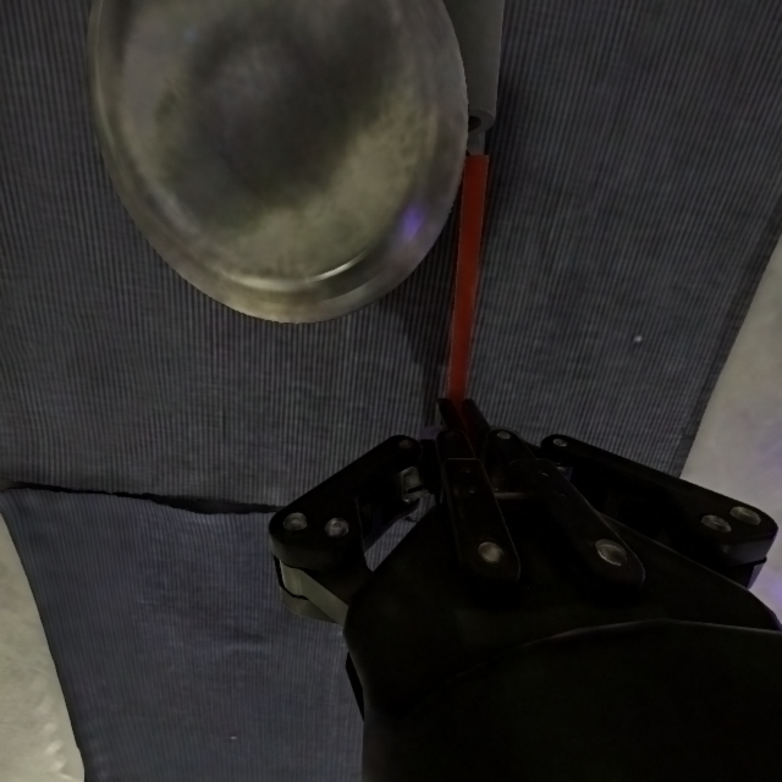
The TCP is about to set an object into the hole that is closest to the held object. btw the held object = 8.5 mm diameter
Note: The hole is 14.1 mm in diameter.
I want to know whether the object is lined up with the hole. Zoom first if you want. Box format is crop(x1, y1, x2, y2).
crop(390, 70, 550, 230)
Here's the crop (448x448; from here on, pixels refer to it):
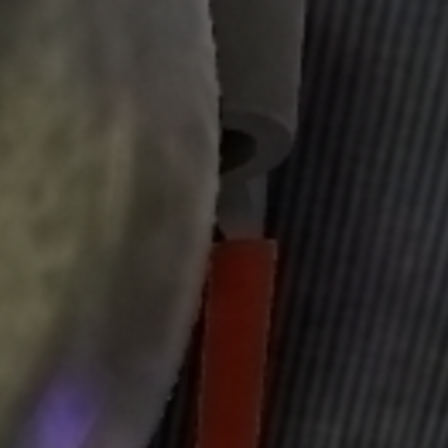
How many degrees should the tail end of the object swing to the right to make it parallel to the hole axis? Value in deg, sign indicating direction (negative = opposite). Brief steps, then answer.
Leading end at (243, 245)
10 mm back along its center line: (236, 333)
If it were straight, that would be at (238, 331)
The difference has a component of 1.7 px to the left
At about 7.5 px/mm, that's 1.7 / 7.5 = 0.2 mm
Its tail end leans asin(0.2 / 10) = 1° that way, so its leading end points to the right
So: +1
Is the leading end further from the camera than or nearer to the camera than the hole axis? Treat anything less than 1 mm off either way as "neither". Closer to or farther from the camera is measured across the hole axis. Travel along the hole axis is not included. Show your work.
Leading end at (243, 245), hole at (203, 153)
Gap along the axis ≈ 11.4 mm
Pushed straight in, it lands at (250, 142)
Its miss has a component of 6.9 px nearer to the camera
Scale that way ≈ 3.49 px/mm
Offset = 6.9 / 3.49 = 2.0 mm
So: Nearer
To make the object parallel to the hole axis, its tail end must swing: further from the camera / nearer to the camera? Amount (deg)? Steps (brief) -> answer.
If it were straight, the object would be seen about 73° from end-on
It's seen about 79° from end-on
Its tail end leans 79 - 73 = 6° further from the camera, so its leading end points nearer to the camera
So: 6 deg nearer
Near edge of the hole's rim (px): (203, 128)
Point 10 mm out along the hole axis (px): (198, 242)
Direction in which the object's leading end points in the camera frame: [0.00, -0.91, -0.41]
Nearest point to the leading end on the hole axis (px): (197, 254)
